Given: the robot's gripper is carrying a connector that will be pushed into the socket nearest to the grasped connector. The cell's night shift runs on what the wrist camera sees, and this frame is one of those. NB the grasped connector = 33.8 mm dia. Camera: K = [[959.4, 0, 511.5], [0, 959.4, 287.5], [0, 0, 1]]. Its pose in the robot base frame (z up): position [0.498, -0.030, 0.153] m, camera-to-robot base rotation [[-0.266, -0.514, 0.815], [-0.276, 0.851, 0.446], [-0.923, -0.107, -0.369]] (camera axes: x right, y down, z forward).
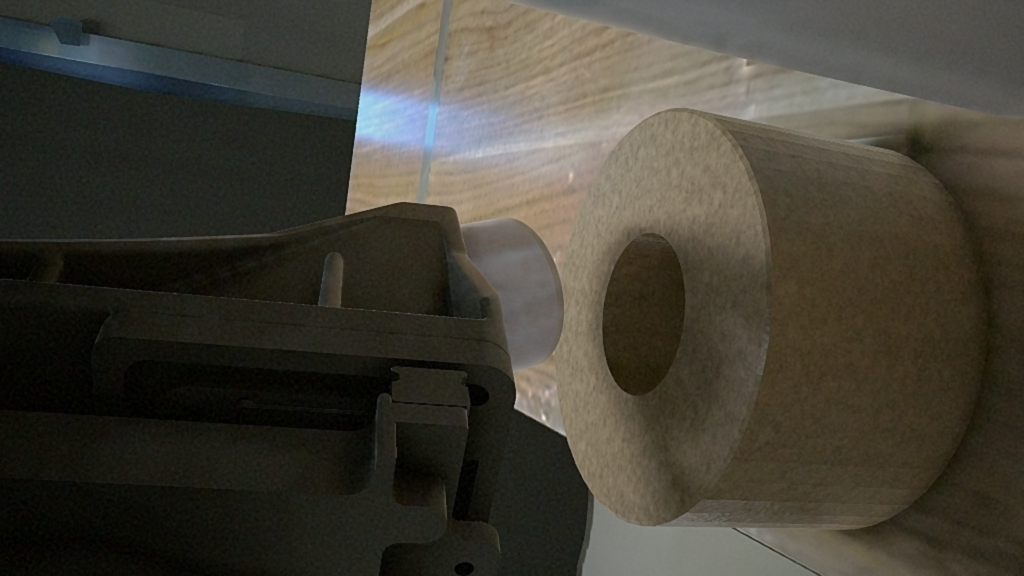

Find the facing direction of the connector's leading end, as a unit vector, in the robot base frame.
[0.34, -0.13, -0.93]
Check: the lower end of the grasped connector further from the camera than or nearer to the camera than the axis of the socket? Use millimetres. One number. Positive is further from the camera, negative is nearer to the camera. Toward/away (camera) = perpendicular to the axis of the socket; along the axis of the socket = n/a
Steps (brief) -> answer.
Leading end at (518, 292), socket at (640, 313)
Gap along the axis ≈ 22.3 mm
Pushed straight in, it lands at (607, 302)
Its miss has a component of 34.0 px further from the camera
Scale that way ≈ 2.15 px/mm
Offset = 34.0 / 2.15 = 15.8 mm
Final answer: 15.8
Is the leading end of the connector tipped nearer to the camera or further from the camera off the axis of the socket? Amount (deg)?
14 degrees further
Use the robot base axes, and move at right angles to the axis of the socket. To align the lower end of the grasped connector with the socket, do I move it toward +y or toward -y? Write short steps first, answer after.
Move toward the bottom of the picture ≈ 1.7 mm, along [-0.49, 0.87, 0.00]
Move further from the camera ≈ -15.8 mm, along [0.87, 0.49, 0.00]
y: 1.7 × 0.87 + -15.8 × 0.49 = -6.3 mm
Final answer: -y
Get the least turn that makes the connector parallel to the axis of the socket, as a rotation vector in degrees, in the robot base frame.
[7, 20, 0]
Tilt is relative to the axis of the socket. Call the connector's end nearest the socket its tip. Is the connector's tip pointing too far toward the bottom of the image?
No
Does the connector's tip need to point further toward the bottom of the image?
Yes
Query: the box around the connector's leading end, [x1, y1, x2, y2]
[476, 217, 566, 366]
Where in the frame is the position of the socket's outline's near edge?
(684, 319)
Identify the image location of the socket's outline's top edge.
(649, 232)
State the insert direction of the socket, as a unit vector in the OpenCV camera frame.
[0.92, 0.11, 0.37]
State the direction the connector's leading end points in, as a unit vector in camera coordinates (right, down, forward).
[0.81, -0.18, 0.56]
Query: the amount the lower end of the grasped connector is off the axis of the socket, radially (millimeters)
15.9
